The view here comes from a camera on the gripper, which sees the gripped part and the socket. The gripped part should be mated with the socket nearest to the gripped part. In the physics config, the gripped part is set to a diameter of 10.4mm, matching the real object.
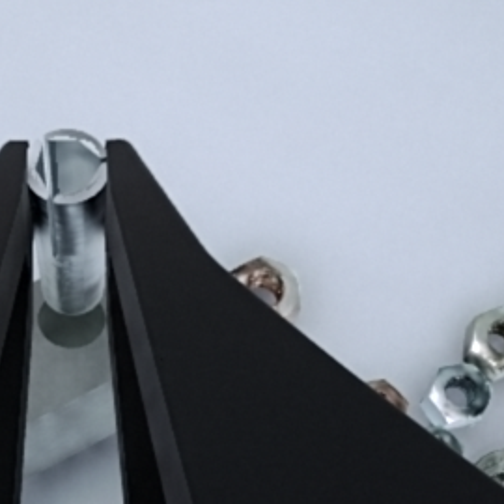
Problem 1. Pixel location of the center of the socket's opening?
(71, 318)
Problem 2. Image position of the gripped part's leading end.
(72, 286)
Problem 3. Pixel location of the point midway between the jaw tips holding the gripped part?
(67, 174)
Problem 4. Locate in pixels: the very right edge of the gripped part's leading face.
(103, 286)
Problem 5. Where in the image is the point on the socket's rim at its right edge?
(105, 318)
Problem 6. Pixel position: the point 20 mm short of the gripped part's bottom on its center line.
(70, 245)
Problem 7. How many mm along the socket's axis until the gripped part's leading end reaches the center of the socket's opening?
8 mm
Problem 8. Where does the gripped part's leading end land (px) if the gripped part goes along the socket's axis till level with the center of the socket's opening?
(72, 305)
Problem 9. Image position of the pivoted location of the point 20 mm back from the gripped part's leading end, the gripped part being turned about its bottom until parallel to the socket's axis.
(72, 227)
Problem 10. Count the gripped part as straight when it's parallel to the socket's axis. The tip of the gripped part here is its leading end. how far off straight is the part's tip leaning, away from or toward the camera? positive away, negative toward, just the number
+9°
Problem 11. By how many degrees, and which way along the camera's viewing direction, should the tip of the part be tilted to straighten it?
9° toward the camera
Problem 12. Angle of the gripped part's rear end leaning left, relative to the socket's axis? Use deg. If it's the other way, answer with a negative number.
+1
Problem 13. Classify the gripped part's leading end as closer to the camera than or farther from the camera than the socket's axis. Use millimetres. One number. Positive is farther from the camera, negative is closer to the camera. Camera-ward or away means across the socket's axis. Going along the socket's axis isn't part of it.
+3
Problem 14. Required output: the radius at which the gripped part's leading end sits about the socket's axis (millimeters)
3
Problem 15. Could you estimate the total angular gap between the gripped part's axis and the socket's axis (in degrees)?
9
